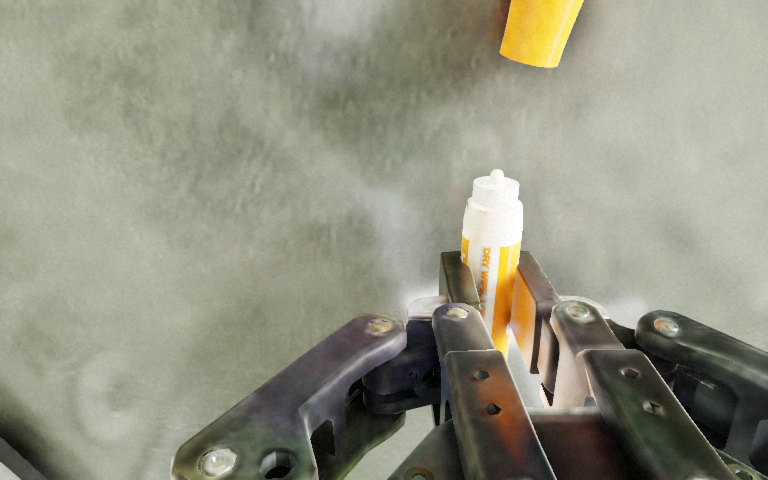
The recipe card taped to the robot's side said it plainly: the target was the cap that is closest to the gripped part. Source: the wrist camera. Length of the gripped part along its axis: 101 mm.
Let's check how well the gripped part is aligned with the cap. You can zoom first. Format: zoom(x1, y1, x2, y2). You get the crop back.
zoom(380, 0, 680, 300)
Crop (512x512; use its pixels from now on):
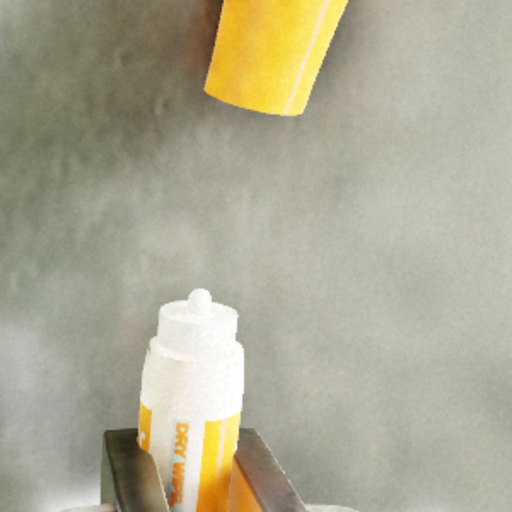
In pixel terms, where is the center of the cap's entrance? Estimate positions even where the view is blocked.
(253, 99)
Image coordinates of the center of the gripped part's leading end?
(200, 289)
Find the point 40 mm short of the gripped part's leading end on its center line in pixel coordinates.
(181, 500)
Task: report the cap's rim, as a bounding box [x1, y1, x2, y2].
[208, 86, 298, 113]
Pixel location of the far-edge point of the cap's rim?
(256, 91)
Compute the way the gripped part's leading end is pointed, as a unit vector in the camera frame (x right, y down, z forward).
[0.00, -0.91, -0.41]
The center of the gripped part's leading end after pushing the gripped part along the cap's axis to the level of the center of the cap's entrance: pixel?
(255, 110)
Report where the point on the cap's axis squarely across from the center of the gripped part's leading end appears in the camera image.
(200, 272)
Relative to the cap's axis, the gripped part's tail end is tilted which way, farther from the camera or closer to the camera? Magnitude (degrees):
closer, 5°
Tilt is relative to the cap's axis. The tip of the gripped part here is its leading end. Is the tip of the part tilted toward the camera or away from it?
away
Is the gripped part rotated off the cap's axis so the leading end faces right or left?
left
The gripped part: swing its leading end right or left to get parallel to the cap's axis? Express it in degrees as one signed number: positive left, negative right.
-11
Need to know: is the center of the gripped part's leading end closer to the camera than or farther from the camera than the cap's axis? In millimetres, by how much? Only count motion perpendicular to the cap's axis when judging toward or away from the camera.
closer, 7.3 mm
